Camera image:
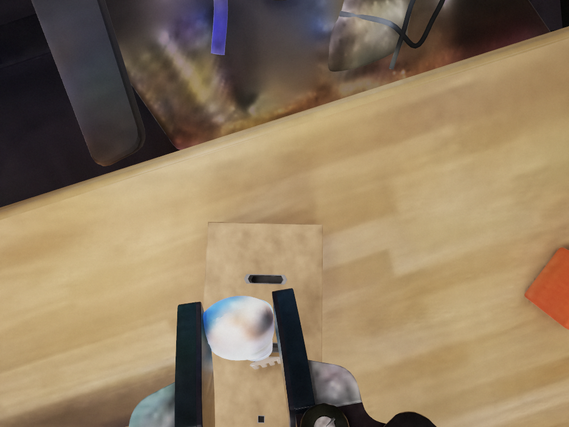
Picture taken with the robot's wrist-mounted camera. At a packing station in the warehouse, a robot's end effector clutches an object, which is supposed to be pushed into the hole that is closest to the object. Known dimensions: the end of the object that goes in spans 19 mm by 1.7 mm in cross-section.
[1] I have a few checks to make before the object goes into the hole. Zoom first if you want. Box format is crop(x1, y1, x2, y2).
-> crop(220, 317, 330, 427)
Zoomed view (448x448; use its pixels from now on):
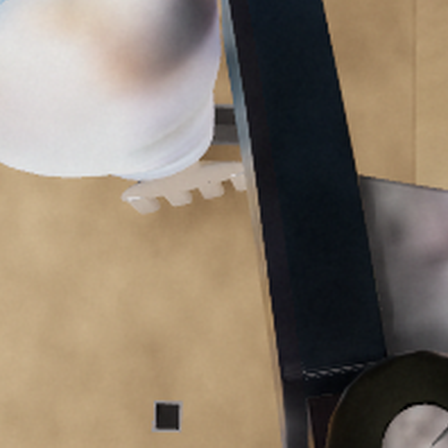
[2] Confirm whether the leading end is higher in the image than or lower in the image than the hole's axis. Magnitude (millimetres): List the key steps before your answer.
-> Leading end at (197, 195), hole at (176, 123)
Gap along the axis ≈ 2.9 mm
Pushed straight in, it lands at (198, 192)
Its miss has a component of 69.5 px down in the image
Scale that way ≈ 7.01 px/mm
Offset = 69.5 / 7.01 = 9.9 mm
Final answer: Lower, 9.9 mm
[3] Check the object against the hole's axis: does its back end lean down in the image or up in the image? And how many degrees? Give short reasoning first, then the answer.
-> Leading end at (197, 195)
50 mm back along its center line: (166, 152)
If it were straight, that would be at (172, 262)
The difference has a component of 108.4 px up in the image
At about 8.76 px/mm, that's 108.4 / 8.76 = 12.4 mm
Its back end leans asin(12.4 / 50) = 14° that way, so its leading end points down in the image
Final answer: Up, 14°
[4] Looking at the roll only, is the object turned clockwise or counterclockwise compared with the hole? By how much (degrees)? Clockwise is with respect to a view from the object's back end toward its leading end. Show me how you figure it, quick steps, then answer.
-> Across its leading end, its midline runs from (139, 209) to (255, 182)
Matched to the hole, that would run from (138, 194) to (257, 197)
So it's rolled about 14° counterclockwise
Final answer: Counterclockwise, 14°
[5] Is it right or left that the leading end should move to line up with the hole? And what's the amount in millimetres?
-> Left, 3.4 mm
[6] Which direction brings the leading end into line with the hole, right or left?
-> Left
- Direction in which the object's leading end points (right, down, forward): [0.04, 0.43, 0.90]
